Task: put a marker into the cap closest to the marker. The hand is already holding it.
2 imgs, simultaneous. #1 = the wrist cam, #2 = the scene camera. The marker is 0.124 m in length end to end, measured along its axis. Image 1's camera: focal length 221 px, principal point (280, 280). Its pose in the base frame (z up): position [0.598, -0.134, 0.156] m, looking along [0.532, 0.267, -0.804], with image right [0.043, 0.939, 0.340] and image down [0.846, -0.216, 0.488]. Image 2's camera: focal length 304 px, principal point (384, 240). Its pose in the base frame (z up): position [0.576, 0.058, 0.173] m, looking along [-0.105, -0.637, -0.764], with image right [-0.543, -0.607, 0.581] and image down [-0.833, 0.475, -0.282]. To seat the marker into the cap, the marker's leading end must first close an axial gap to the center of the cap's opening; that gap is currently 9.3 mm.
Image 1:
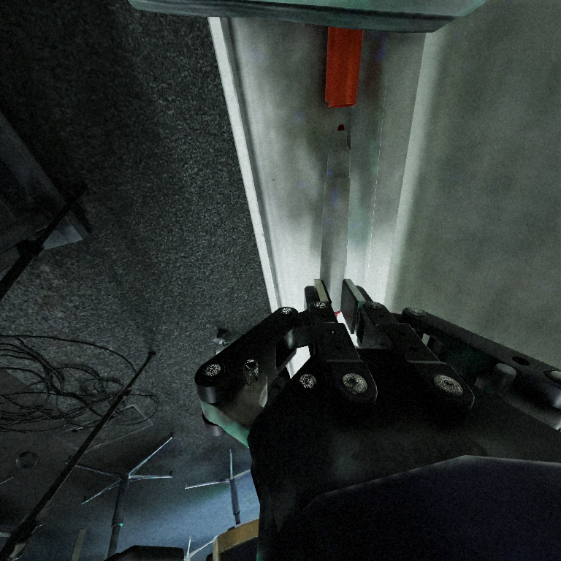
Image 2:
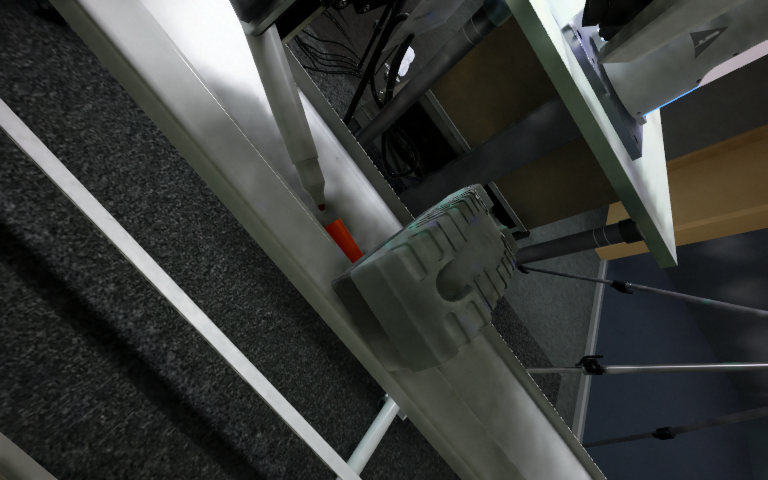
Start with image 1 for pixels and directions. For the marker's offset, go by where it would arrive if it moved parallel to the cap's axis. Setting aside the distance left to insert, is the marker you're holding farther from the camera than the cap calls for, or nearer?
Nearer
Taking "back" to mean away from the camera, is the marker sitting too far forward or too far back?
too far forward
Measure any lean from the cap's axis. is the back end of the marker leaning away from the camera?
no
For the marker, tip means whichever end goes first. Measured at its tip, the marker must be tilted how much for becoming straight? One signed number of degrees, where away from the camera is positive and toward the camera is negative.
-16.1°
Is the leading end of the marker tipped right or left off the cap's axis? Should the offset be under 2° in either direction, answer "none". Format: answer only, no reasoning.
none
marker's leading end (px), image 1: (341, 124)
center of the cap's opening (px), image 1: (342, 105)
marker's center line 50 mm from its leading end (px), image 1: (335, 212)
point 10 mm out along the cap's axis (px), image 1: (340, 126)
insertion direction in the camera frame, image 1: [-0.04, -0.85, -0.52]
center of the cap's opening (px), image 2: (328, 225)
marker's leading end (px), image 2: (322, 210)
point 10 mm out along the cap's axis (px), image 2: (319, 211)
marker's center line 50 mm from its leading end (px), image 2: (293, 126)
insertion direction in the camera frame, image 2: [0.53, 0.84, 0.11]
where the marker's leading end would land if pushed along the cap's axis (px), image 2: (331, 223)
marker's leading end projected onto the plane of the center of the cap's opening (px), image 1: (342, 105)
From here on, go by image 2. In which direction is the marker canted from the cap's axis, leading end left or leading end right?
left
